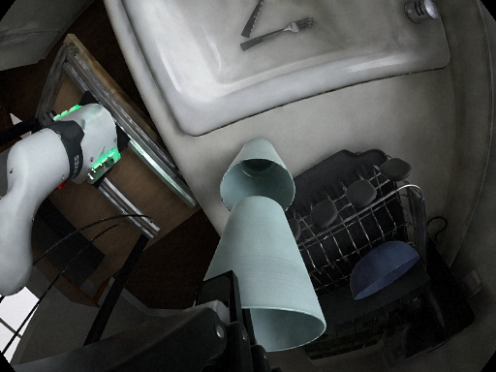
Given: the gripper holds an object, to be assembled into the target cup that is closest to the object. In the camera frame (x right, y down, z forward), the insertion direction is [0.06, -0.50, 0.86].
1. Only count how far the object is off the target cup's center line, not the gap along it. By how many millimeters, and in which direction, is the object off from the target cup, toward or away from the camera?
10.8 mm away from the camera
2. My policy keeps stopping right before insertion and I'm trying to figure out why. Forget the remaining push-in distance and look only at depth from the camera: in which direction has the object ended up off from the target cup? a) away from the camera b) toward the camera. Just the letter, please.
a
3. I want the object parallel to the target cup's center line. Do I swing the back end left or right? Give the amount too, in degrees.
left, 1°
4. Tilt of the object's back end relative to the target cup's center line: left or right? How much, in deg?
right, 1°
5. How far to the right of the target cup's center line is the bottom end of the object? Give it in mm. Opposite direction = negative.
0.6
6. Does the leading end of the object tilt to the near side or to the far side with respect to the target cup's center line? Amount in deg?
far side, 1°
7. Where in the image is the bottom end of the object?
x=257, y=216
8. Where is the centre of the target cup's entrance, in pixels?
x=257, y=192
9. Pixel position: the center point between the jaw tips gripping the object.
x=221, y=286
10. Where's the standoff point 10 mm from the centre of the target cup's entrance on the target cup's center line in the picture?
x=257, y=197
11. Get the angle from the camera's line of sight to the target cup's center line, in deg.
32°
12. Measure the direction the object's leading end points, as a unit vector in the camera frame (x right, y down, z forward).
[0.04, -0.49, 0.87]
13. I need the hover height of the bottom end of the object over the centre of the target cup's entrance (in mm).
31.4 mm
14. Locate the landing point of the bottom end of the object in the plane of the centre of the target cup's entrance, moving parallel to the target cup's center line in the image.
x=257, y=200
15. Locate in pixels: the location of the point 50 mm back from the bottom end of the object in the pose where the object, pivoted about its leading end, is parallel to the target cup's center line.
x=256, y=252
